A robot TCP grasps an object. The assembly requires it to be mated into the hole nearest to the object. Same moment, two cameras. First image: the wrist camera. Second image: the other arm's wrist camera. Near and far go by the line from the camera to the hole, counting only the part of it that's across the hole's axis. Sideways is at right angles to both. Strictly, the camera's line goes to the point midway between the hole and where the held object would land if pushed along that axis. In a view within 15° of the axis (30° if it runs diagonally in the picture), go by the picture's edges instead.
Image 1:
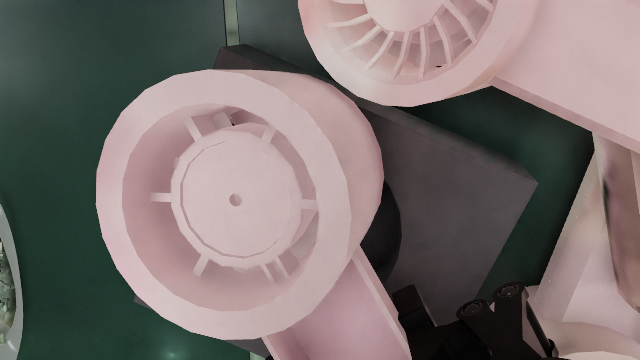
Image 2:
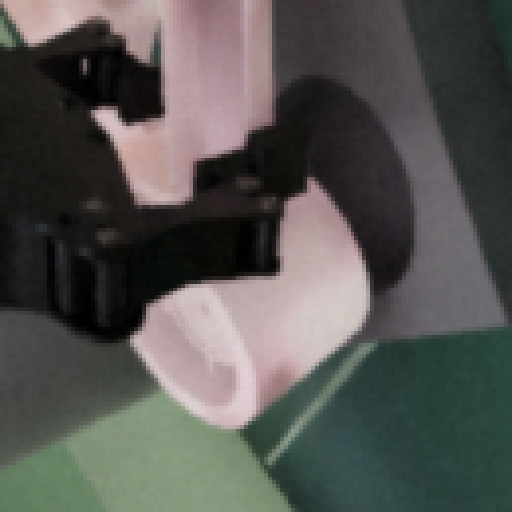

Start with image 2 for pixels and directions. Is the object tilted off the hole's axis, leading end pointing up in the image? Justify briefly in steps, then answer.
Leading end at (292, 245)
30 mm back along its center line: (222, 297)
If it were straight, that would be at (215, 280)
The difference has a component of 18.1 px down in the image
At about 3.78 px/mm, that's 18.1 / 3.78 = 4.8 mm
Its back end leans asin(4.8 / 30) = 9° that way, so its leading end points up in the image
Answer: yes
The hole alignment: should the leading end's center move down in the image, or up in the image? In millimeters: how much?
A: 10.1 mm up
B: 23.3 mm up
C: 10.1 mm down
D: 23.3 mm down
A
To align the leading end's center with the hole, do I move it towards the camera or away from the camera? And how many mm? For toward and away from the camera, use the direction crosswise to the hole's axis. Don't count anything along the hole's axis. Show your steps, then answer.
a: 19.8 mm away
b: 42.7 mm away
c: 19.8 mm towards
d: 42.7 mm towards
Image 2: leading end at (292, 245), hole at (336, 187)
Image 1: leading end at (284, 173), hole at (303, 232)
Let g be the gap along the axis, d the offset away from image 2's camera, and s the offset downward in image 2
s ≈ 10.1 mm
In image 2 it looks 18.6 mm out along the axis: 0.79 g + 0.61 d - 0.01 s = 18.6
In image 1 it looks -14.2 mm out along the axis: 0.38 g - 0.92 d + 0.08 s = -14.2
Solving: g = 8.4 mm, d = 19.8 mm
Answer: c
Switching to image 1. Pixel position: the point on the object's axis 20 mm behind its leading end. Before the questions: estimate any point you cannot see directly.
(261, 186)
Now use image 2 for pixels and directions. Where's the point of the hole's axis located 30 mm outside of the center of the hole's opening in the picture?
(258, 220)
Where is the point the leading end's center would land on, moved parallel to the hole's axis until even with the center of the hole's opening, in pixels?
(313, 236)
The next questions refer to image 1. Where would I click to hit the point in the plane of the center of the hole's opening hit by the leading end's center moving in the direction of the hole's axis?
(289, 166)
